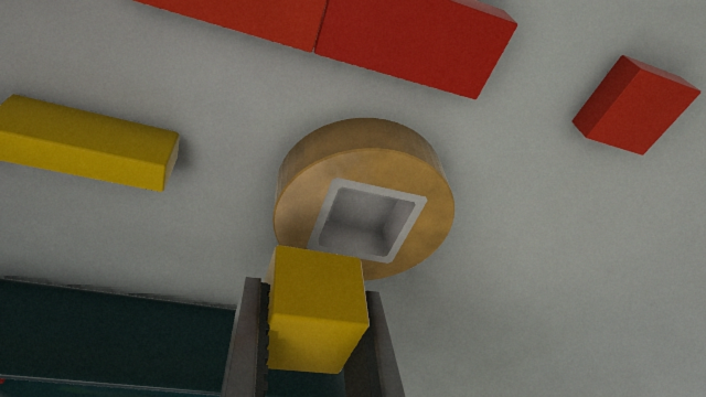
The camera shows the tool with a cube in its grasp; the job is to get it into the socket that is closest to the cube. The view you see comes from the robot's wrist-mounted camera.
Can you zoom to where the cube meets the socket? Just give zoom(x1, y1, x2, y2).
zoom(110, 40, 460, 390)
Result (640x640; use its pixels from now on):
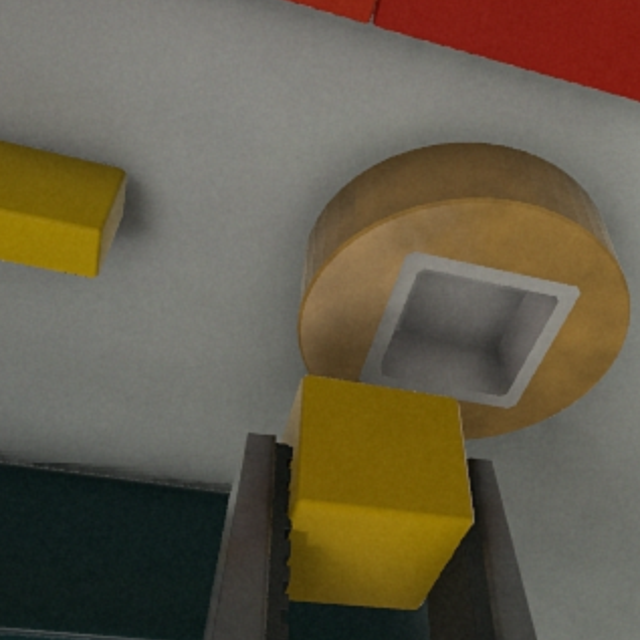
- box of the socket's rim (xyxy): [376, 267, 561, 396]
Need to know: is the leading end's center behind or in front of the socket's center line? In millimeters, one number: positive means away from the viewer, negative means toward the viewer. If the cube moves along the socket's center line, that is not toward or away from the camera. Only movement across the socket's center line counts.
-4.2
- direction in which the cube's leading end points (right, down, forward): [-0.09, -0.66, 0.74]
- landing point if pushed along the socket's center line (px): [362, 330]
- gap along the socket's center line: 28.3 mm
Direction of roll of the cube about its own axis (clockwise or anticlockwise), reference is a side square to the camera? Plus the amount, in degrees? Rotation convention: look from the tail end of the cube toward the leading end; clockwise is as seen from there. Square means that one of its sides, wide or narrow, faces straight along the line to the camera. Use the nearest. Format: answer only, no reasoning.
clockwise, 15.7°
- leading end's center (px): [361, 433]
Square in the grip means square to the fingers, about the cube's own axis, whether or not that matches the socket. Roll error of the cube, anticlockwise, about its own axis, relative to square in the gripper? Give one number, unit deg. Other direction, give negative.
-0.3
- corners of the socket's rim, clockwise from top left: [419, 267], [561, 297], [505, 396], [376, 374]
